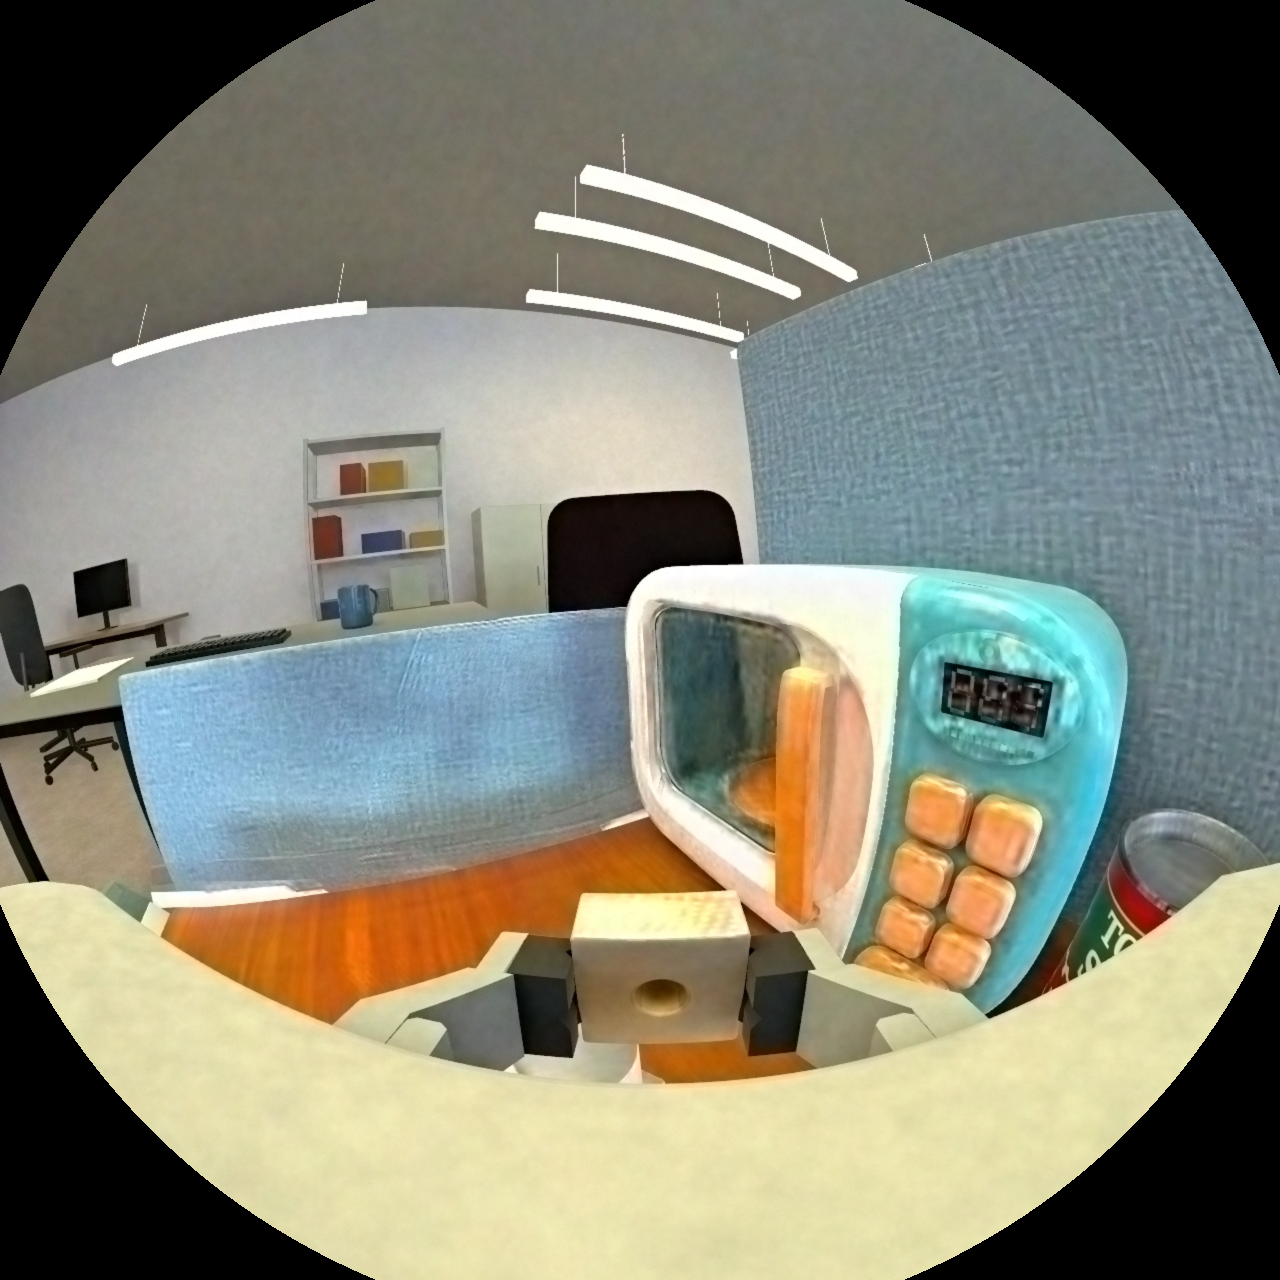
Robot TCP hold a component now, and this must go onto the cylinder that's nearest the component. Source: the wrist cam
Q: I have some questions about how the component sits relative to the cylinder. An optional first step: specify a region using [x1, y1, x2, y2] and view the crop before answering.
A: [380, 760, 900, 1280]
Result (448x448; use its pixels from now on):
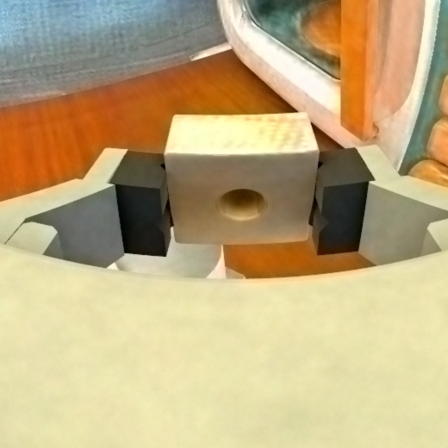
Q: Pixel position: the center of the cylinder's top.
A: [166, 246]
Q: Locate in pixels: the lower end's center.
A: [241, 223]
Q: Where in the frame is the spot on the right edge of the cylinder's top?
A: [222, 240]
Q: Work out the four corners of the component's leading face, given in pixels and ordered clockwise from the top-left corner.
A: [181, 202], [299, 200], [307, 241], [174, 244]
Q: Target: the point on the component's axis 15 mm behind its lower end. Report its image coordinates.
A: [241, 181]
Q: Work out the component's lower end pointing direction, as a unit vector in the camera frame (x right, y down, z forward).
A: [0.02, 1.00, 0.06]
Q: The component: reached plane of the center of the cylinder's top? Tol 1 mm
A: No
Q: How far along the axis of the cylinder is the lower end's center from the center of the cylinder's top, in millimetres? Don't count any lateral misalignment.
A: 13.8 mm
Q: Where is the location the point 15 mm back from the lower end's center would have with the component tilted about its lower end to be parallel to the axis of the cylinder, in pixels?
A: [239, 187]
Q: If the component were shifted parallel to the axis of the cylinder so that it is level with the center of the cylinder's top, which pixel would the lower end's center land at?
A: [242, 249]
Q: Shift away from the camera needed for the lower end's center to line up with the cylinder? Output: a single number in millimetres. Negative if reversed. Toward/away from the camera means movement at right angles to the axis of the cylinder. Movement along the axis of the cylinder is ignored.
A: 4.2
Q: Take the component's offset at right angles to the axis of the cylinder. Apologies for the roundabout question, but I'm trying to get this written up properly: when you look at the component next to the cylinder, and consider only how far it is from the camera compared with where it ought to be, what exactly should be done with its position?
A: Move it farther from the camera
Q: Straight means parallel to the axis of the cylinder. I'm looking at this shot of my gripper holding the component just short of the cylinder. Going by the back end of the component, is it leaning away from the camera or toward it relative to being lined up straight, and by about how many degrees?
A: Away from the camera, 8°
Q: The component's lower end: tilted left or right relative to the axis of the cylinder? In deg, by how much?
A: 3° left
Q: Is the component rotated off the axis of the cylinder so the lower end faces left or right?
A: Left
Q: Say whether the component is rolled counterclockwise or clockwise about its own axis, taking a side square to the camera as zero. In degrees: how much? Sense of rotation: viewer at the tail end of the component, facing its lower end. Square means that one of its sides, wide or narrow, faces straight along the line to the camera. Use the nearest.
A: 1° counterclockwise
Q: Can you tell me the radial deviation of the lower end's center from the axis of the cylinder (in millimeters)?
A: 19.4
